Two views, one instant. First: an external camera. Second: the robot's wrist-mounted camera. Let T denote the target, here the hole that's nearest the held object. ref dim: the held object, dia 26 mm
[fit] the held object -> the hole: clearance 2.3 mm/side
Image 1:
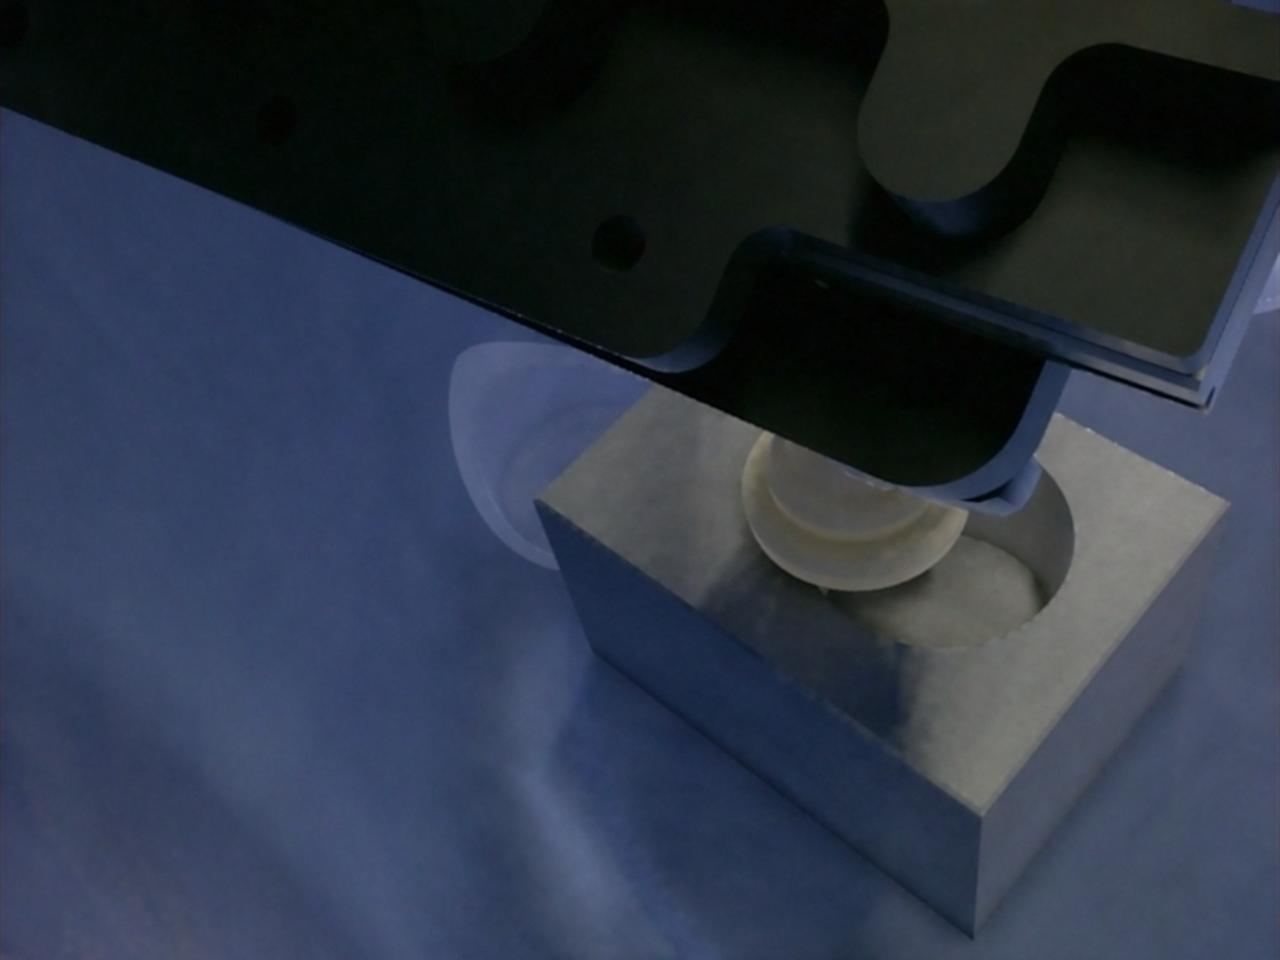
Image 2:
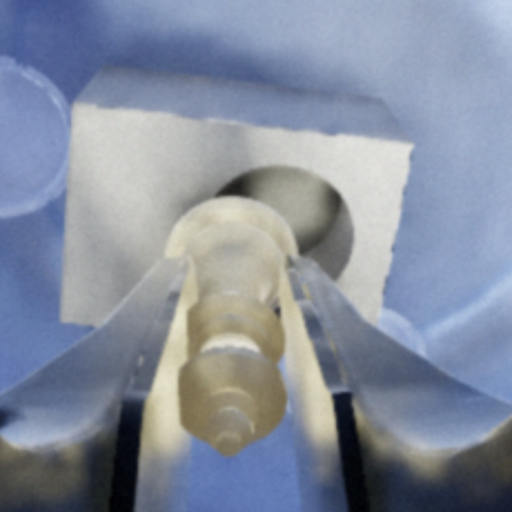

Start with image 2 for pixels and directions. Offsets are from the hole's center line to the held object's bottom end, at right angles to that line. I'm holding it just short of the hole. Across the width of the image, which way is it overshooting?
To the left.
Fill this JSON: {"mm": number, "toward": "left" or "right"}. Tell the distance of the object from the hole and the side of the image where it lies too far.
{"mm": 9, "toward": "left"}
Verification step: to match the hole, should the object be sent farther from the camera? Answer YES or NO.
NO
